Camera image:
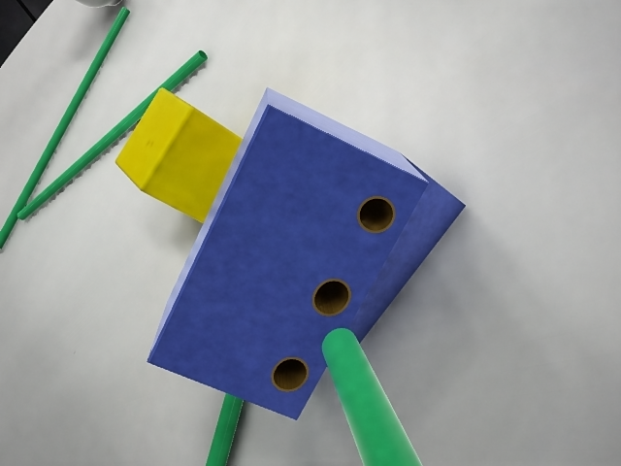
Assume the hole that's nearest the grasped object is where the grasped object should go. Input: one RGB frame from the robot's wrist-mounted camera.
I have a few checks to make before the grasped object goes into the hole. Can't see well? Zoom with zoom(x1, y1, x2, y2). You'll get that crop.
zoom(190, 210, 400, 420)
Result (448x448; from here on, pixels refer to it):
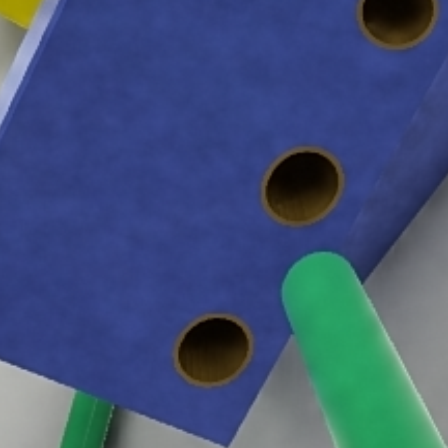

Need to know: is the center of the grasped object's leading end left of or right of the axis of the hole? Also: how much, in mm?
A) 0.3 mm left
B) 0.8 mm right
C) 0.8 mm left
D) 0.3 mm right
C

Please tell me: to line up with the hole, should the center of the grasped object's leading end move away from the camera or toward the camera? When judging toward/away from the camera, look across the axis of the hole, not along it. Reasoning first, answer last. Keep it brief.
Leading end at (319, 289), hole at (302, 186)
Gap along the axis ≈ 35.2 mm
Pushed straight in, it lands at (290, 162)
Its miss has a component of 26.4 px toward the camera
Scale that way ≈ 6.93 px/mm
Offset = 26.4 / 6.93 = 3.8 mm
So: away

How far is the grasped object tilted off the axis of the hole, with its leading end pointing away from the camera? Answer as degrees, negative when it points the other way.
5

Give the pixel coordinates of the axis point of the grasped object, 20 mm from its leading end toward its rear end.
(351, 369)

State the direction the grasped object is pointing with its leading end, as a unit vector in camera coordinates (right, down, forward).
[-0.11, -0.21, 0.97]

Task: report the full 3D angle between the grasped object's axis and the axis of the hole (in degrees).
6
